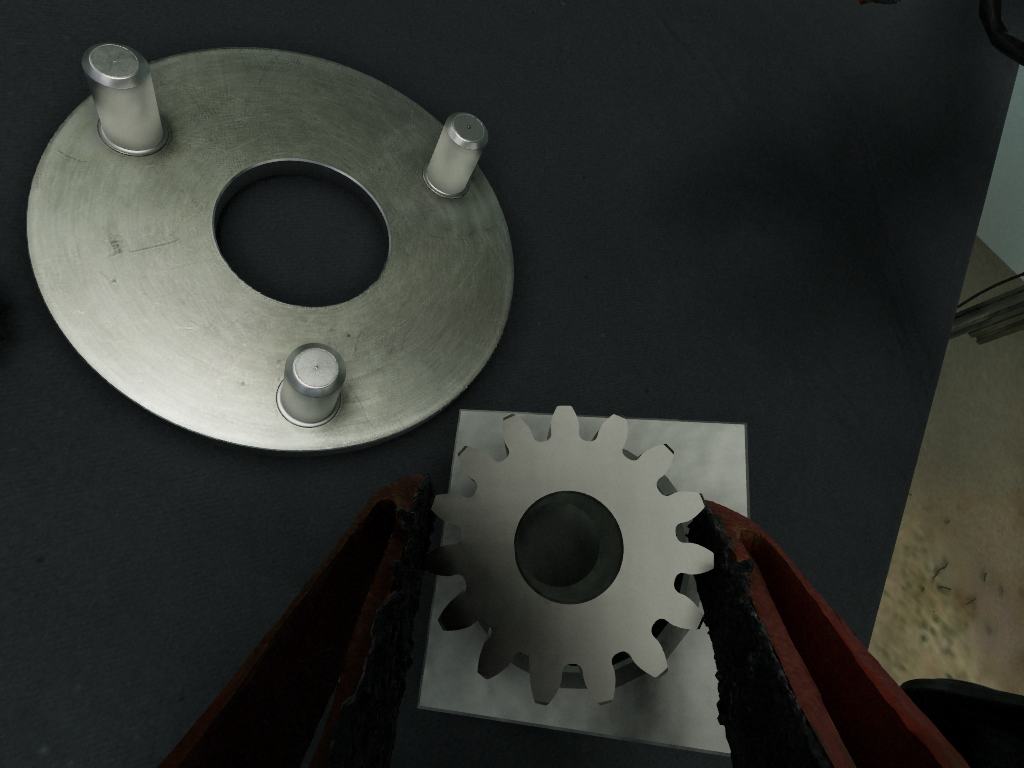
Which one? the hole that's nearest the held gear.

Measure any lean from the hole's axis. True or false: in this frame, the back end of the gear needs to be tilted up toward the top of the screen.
True
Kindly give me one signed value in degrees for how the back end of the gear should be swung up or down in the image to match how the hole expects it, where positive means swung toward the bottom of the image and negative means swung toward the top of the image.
-7°
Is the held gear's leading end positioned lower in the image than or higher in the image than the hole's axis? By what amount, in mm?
Higher, 1.1 mm
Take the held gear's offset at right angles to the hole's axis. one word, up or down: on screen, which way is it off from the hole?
up
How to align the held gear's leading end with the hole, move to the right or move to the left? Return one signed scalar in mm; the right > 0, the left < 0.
3.1
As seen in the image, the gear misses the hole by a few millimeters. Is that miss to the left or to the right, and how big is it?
To the left, 3.1 mm
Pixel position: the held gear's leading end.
(558, 543)
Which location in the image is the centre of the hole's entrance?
(580, 556)
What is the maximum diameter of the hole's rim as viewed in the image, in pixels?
221 px
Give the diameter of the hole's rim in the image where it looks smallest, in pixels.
210 px
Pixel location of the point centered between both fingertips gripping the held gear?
(562, 519)
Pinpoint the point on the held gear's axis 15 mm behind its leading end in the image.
(563, 545)
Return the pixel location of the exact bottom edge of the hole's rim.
(585, 674)
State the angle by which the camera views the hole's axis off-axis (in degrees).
6°
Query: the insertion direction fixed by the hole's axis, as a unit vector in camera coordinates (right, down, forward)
[0.17, 0.36, 0.92]
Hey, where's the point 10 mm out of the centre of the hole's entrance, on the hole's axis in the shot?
(576, 552)
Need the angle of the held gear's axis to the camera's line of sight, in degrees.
3°
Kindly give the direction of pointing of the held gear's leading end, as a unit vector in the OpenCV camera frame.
[0.02, 0.25, 0.97]
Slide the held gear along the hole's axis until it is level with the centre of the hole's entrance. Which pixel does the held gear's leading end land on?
(565, 551)
